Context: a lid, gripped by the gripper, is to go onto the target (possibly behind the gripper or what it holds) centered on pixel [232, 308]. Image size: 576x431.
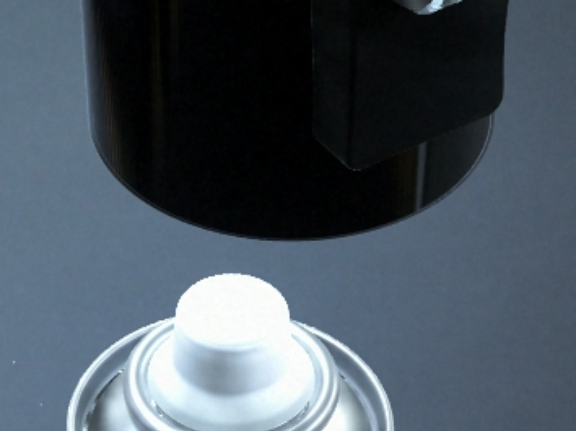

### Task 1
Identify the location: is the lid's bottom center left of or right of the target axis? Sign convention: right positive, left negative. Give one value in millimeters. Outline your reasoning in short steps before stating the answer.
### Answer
Bottom at [290, 107], target at [232, 308]
Gap along the axis ≈ 40.5 mm
Pushed straight on, it lands at [280, 334]
Its miss has a component of 48.6 px right
Scale that way ≈ 6.92 px/mm
Offset = 48.6 / 6.92 = 7.0 mm
Final answer: 7.0
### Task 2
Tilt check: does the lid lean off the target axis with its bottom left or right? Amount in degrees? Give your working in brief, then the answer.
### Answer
Bottom at [290, 107]
10 mm back along its center line: [290, 44]
If it were straight, that would be at [293, 43]
The difference has a component of 2.0 px left
At about 7.91 px/mm, that's 2.0 / 7.91 = 0.3 mm
Its top leans asin(0.3 / 10) = 2° that way, so its bottom points right
Final answer: 2° right
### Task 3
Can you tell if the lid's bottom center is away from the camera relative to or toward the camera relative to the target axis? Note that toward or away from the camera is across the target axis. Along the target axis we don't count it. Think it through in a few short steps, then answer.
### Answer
Bottom at [290, 107], target at [232, 308]
Gap along the axis ≈ 40.5 mm
Pushed straight on, it lands at [280, 334]
Its miss has a component of 24.7 px toward the camera
Scale that way ≈ 4.7 px/mm
Offset = 24.7 / 4.7 = 5.3 mm
Final answer: toward
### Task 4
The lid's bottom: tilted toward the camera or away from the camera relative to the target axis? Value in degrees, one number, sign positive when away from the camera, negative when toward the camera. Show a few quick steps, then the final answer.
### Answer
If it were straight, the lid would be seen about 53° from end-on
It's seen about 52° from end-on
Its top leans 53 - 52 = 1° toward the camera, so its bottom points away from the camera
Final answer: 1
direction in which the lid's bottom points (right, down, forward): [0.02, 0.70, 0.72]
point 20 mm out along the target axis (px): [234, 201]
